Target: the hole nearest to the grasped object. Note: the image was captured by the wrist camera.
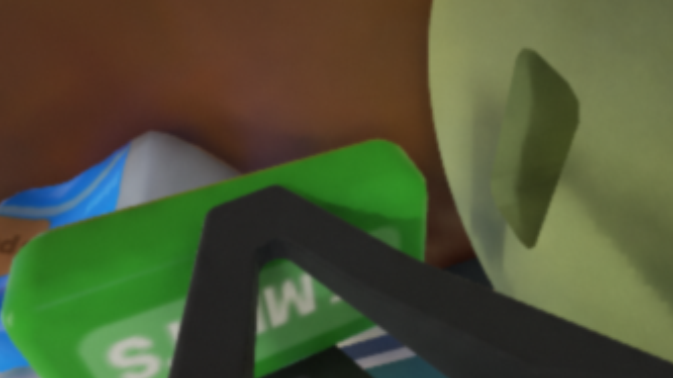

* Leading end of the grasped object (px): (413, 222)
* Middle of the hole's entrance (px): (526, 157)
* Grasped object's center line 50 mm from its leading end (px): (209, 296)
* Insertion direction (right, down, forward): [0.93, -0.23, 0.29]
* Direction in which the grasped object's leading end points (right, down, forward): [0.90, -0.24, 0.38]
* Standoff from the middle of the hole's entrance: 24 mm
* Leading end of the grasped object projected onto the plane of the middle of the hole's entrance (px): (495, 197)
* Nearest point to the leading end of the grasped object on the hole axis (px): (430, 184)

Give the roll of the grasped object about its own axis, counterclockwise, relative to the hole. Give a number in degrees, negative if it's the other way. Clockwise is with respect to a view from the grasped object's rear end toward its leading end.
+7.3

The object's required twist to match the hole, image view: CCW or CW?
CW

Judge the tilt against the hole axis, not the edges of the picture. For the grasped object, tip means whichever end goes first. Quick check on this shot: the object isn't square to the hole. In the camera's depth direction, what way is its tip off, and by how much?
Away from the camera, 4.9°

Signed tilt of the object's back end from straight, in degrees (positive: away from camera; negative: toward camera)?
-4.9°

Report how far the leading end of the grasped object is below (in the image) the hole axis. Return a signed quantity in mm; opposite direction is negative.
+7

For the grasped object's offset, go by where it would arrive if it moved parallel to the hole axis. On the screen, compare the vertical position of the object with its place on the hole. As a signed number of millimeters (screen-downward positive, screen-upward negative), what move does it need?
-7 mm

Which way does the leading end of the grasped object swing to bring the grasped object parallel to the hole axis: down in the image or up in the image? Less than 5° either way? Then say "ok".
ok

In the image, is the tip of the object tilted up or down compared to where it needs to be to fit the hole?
up

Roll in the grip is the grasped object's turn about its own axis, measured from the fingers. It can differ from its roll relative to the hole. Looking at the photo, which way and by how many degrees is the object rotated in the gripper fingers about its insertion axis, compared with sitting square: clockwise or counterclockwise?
counterclockwise, 6.6°

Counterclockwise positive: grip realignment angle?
-6.6°

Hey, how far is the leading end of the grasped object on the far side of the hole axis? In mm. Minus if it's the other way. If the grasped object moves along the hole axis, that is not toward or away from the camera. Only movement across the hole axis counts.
+23
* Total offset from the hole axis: 24 mm
